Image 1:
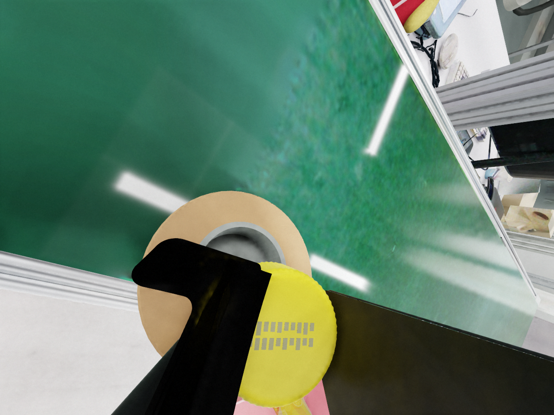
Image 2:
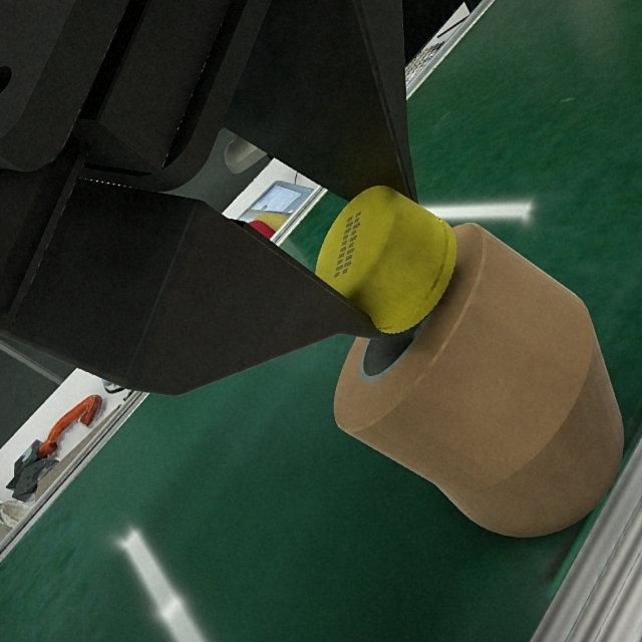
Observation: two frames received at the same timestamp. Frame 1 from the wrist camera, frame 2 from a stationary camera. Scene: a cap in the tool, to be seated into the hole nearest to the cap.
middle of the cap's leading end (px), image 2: (408, 275)
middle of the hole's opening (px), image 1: (244, 270)
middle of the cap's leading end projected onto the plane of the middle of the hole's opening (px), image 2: (432, 291)
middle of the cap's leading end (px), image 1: (266, 310)
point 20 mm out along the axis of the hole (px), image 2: (339, 284)
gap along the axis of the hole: 7.5 mm
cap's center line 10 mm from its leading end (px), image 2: (379, 259)
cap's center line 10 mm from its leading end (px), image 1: (273, 321)
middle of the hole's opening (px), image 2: (398, 323)
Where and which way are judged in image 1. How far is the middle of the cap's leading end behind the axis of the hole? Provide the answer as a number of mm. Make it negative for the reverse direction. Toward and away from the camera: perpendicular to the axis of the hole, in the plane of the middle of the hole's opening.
5.3
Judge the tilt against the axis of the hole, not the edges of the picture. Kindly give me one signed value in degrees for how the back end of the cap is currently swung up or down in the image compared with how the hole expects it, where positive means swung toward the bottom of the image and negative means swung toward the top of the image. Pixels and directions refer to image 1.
+12°
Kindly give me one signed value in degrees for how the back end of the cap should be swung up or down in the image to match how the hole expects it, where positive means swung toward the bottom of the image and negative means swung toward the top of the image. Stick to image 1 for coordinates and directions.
-12°
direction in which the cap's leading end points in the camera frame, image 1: [-0.26, 0.18, 0.95]
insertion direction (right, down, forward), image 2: [0.84, 0.52, 0.17]
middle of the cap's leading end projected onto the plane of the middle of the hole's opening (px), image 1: (256, 308)
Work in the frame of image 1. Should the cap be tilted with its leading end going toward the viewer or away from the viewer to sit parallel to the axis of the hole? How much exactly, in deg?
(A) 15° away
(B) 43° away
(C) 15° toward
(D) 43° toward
C
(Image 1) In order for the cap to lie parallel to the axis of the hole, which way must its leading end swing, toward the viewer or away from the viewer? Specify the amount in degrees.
15° toward
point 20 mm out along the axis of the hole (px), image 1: (269, 264)
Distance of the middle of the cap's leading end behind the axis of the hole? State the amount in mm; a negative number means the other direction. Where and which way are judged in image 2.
-8.0
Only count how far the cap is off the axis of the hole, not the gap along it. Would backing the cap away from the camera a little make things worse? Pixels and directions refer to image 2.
No
